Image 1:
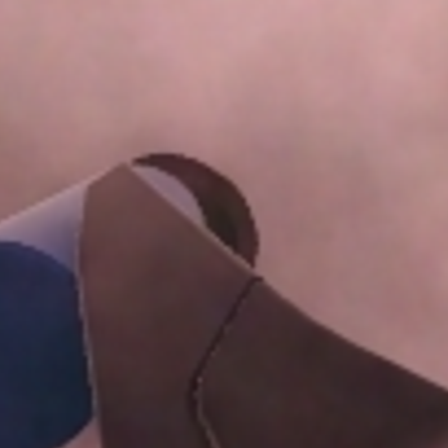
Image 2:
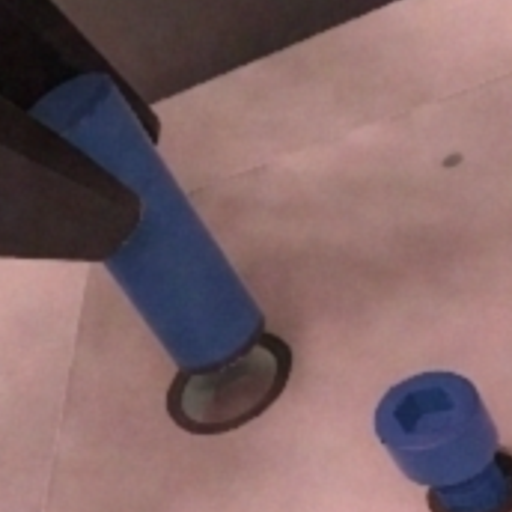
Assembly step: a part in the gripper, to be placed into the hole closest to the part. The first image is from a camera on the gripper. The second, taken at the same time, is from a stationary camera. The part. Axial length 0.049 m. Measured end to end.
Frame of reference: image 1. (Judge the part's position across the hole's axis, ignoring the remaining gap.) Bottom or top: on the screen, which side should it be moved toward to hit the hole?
bottom
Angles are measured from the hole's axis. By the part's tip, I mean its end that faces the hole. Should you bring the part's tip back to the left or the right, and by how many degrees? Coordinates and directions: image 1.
The left, 3°
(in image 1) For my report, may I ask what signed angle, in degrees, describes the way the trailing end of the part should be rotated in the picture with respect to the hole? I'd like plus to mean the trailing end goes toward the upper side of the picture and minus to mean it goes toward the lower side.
+3°
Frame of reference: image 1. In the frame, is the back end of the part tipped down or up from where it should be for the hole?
down
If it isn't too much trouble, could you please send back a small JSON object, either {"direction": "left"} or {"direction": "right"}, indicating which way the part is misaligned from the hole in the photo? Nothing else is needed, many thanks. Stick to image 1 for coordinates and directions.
{"direction": "left"}
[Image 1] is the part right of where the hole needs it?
no
